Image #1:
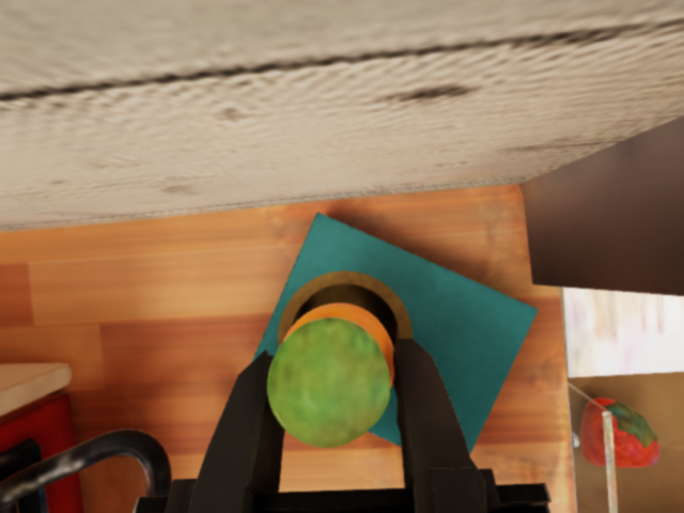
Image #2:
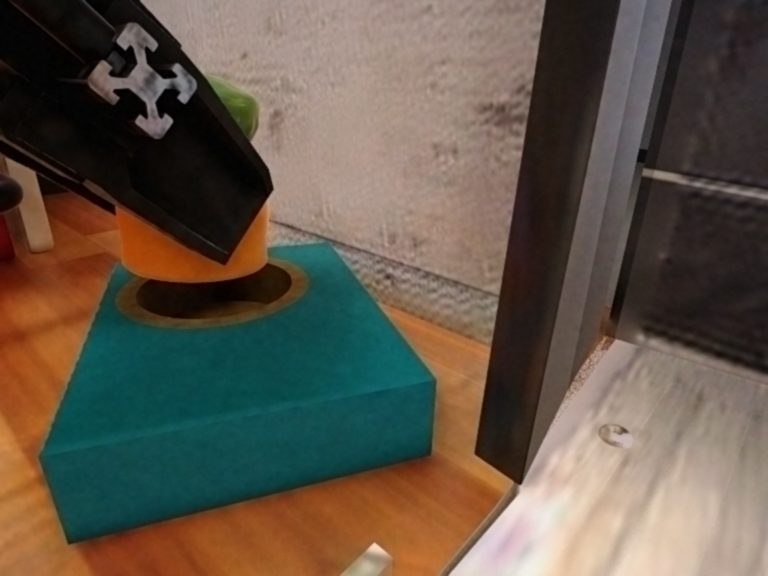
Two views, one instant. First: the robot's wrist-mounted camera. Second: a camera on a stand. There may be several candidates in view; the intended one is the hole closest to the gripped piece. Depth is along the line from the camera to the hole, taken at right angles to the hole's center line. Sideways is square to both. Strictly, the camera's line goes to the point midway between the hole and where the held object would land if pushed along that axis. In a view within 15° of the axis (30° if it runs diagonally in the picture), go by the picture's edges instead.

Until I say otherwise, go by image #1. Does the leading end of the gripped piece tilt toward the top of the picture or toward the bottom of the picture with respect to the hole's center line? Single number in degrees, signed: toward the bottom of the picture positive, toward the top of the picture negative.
+6

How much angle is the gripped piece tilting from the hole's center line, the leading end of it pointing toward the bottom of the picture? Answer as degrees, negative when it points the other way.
+6

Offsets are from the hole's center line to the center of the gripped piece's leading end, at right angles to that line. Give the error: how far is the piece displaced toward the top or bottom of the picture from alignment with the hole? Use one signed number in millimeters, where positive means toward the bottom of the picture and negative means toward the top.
+3.9 mm

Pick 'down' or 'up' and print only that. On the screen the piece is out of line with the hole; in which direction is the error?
down
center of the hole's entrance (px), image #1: [344, 338]
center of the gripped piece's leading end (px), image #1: [340, 354]
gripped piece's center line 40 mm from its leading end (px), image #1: [329, 381]
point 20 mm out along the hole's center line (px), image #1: [341, 352]
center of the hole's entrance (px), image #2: [217, 285]
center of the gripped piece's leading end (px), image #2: [198, 260]
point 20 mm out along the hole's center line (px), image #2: [208, 216]
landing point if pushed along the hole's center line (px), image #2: [202, 287]
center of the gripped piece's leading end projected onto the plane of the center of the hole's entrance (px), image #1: [342, 348]

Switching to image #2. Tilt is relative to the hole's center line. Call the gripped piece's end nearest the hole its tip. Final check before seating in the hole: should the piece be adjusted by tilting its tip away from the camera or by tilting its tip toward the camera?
It should be adjusted by tilting its tip 2° away from the camera.
